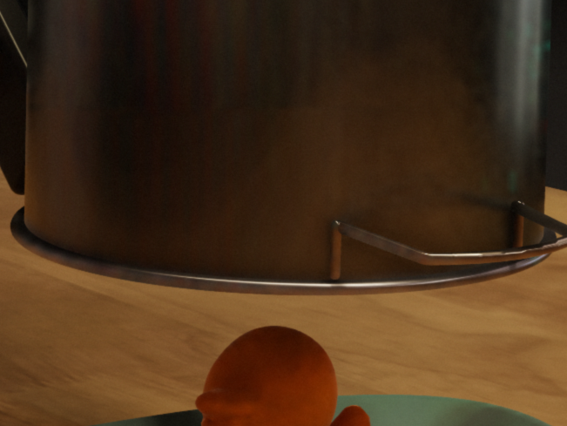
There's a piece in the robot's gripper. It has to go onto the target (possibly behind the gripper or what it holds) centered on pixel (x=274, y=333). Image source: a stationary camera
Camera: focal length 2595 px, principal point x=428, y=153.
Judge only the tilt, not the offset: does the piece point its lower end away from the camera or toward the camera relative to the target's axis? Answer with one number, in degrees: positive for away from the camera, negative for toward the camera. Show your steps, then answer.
Lower end at x=284, y=234
30 mm back along its center line: x=289, y=66
If it were straight, that would be at x=287, y=66
The difference has a component of 0.1 px toward the camera
At about 0.77 px/mm, that's 0.1 / 0.77 = 0.1 mm
Its upper end leans asin(0.1 / 30) = 0° that way
So: 0
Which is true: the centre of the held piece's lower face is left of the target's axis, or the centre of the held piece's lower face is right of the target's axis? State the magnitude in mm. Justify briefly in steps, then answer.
Lower end at x=284, y=234, target at x=274, y=333
Gap along the axis ≈ 18.5 mm
Pushed straight on, it lands at x=283, y=336
Its miss has a component of 8.7 px right
Scale that way ≈ 5.62 px/mm
Offset = 8.7 / 5.62 = 1.5 mm
So: 1.5 mm right
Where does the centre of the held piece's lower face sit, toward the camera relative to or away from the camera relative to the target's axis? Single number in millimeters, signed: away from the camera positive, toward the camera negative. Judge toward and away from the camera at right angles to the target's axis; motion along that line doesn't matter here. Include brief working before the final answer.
Lower end at x=284, y=234, target at x=274, y=333
Gap along the axis ≈ 18.5 mm
Pushed straight on, it lands at x=283, y=336
Its miss has a component of 2.5 px toward the camera
Scale that way ≈ 1.32 px/mm
Offset = 2.5 / 1.32 = 1.9 mm
So: -1.9
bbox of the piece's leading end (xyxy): [11, 183, 556, 296]
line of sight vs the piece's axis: 78 degrees
